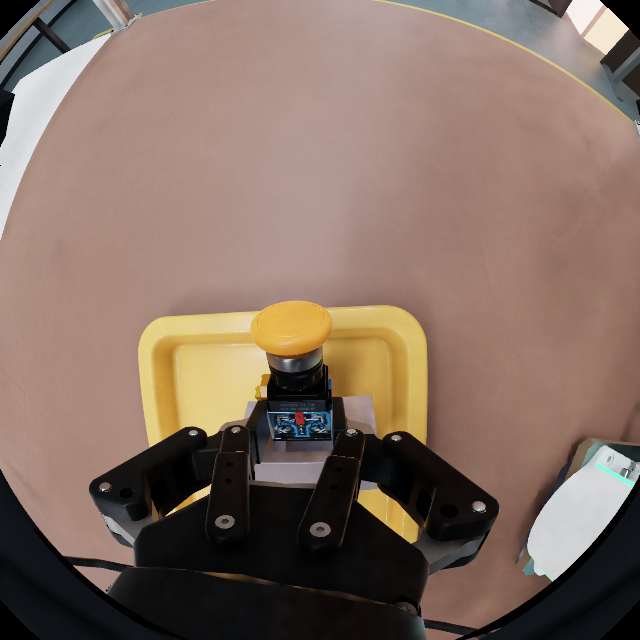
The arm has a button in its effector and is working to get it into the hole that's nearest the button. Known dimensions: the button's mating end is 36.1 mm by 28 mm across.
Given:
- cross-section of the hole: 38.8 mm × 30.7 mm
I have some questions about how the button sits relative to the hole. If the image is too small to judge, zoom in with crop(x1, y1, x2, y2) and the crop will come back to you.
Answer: crop(200, 290, 410, 500)
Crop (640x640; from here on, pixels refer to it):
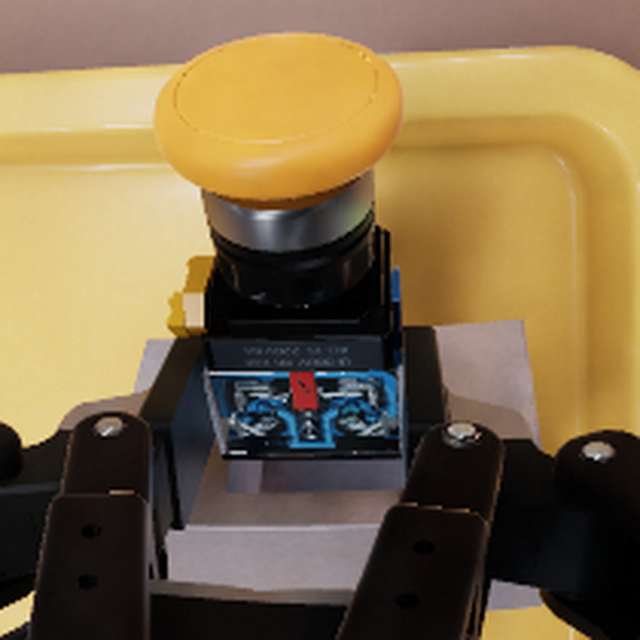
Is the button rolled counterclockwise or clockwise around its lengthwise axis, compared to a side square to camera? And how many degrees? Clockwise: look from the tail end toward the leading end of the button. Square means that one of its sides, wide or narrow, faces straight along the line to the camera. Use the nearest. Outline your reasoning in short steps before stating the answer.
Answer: Across its leading end, its midline runs from (230, 406) to (404, 404)
Square to the camera, that would run from (229, 416) to (403, 394)
So it's rolled about 9° clockwise
So: Clockwise, 9 deg
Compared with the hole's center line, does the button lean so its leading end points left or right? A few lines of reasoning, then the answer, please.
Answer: Leading end at (316, 406)
50 mm back along its center line: (292, 221)
If it were straight, that would be at (272, 226)
The difference has a component of 20.6 px right
At about 5.92 px/mm, that's 20.6 / 5.92 = 3.5 mm
Its tail end leans asin(3.5 / 50) = 4° that way, so its leading end points left
So: Left
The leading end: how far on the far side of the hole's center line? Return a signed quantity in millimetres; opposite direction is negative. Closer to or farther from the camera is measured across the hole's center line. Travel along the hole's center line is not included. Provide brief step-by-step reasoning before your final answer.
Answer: Leading end at (316, 406), hole at (319, 434)
Gap along the axis ≈ 15.8 mm
Pushed straight in, it lands at (327, 448)
Its miss has a component of 16.2 px closer to the camera
Scale that way ≈ 3.6 px/mm
Offset = 16.2 / 3.6 = 4.5 mm
So: -4.5
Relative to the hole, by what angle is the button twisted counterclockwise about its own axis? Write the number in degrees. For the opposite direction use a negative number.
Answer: 1
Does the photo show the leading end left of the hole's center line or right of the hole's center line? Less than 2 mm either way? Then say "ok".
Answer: ok
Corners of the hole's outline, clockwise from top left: (242, 384), (406, 376), (407, 488), (225, 493)
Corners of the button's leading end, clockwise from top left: (237, 357), (403, 354), (406, 459), (222, 460)
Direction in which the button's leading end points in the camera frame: [0.05, 0.85, 0.52]
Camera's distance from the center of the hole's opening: 20.2 cm
